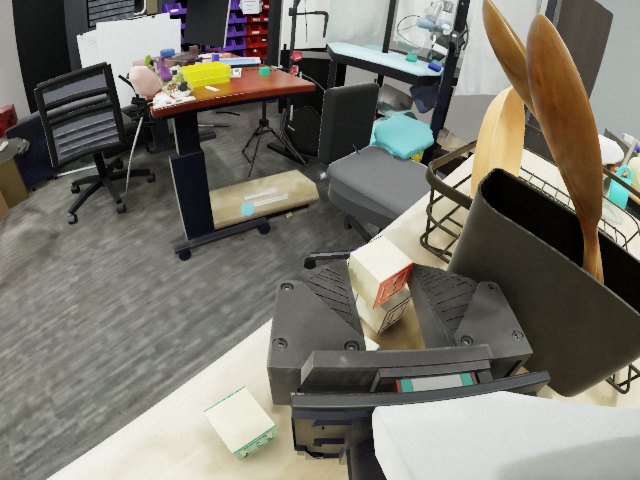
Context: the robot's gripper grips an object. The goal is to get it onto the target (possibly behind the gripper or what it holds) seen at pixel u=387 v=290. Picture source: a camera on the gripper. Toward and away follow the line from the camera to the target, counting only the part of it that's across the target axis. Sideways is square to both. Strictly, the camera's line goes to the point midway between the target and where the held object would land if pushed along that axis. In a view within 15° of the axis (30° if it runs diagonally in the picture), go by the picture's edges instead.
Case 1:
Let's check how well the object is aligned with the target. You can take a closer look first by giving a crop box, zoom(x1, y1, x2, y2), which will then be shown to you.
zoom(280, 200, 450, 370)
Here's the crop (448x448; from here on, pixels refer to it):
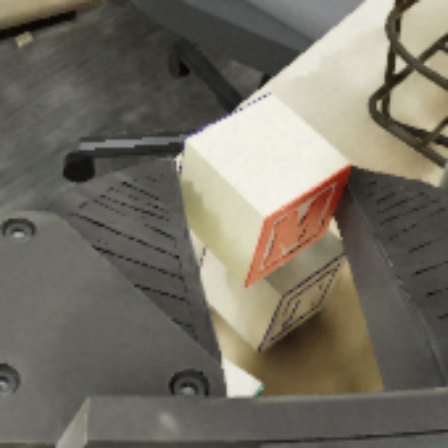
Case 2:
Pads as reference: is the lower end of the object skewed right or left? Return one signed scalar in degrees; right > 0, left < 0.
0
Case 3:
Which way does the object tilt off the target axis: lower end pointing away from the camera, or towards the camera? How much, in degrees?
4° away
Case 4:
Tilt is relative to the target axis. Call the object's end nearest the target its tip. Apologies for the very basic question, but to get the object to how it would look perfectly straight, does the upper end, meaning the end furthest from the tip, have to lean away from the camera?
Yes
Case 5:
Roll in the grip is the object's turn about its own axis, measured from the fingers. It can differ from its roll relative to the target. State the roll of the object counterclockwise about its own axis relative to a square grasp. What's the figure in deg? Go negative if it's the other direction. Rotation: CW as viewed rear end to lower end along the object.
35
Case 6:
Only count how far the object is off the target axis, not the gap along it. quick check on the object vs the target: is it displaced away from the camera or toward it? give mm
toward the camera, 9 mm
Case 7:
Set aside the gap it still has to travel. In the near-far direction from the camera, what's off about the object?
It's too near the camera.
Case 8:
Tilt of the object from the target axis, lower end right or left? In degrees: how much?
2° right
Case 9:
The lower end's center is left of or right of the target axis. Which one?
left
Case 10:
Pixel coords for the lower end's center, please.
(249, 223)
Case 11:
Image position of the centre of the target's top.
(282, 238)
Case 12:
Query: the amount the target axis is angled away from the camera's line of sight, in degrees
42
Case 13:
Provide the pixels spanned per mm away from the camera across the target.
2.6
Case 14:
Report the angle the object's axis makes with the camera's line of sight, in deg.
38
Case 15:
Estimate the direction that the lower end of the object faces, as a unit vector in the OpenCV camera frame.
[-0.03, 0.71, 0.71]
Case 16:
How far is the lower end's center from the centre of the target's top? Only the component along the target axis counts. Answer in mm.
11 mm
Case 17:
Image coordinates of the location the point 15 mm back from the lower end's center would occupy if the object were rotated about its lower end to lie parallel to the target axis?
(262, 185)
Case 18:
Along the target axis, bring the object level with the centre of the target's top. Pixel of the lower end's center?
(240, 249)
